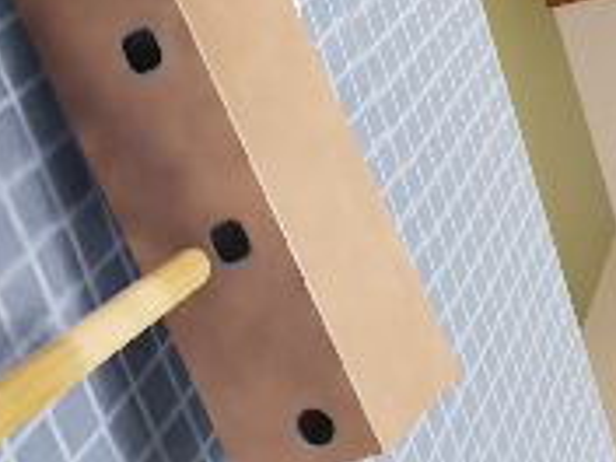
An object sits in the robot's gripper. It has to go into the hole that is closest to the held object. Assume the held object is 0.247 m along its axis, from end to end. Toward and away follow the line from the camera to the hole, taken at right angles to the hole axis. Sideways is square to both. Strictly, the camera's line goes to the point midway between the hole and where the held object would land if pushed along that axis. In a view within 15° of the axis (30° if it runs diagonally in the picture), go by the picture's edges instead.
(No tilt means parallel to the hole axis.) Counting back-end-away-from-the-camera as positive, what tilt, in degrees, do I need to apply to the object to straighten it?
10 degrees

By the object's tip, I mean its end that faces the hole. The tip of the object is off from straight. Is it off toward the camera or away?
away
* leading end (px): [195, 263]
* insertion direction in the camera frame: [0.43, -0.29, 0.85]
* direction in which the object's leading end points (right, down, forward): [0.27, -0.26, 0.93]
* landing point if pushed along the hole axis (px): [223, 248]
